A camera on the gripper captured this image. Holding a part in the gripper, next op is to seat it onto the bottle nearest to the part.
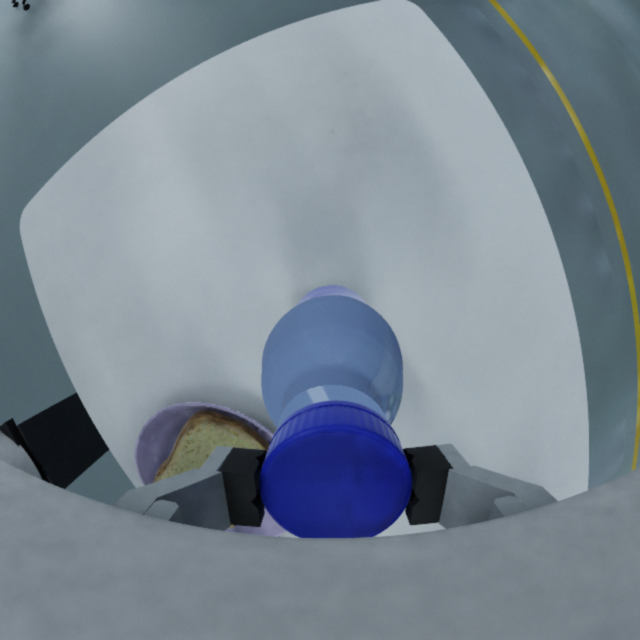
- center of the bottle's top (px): (334,435)
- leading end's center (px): (335,461)
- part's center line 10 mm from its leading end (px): (335,478)
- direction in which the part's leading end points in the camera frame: [0.04, -0.06, 1.00]
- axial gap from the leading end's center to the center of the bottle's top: 4 mm
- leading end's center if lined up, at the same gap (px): (334,443)
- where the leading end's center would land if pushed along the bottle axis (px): (334,453)
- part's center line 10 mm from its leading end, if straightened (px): (335,481)
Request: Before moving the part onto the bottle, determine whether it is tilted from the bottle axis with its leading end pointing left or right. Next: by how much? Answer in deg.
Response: right, 1°
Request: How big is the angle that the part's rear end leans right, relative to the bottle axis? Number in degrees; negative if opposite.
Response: -1
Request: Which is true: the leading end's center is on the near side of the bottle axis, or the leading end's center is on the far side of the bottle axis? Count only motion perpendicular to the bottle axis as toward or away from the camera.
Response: far side
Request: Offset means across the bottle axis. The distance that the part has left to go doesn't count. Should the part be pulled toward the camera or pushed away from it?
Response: pulled
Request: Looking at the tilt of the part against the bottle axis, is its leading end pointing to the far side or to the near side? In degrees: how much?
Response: far side, 5°
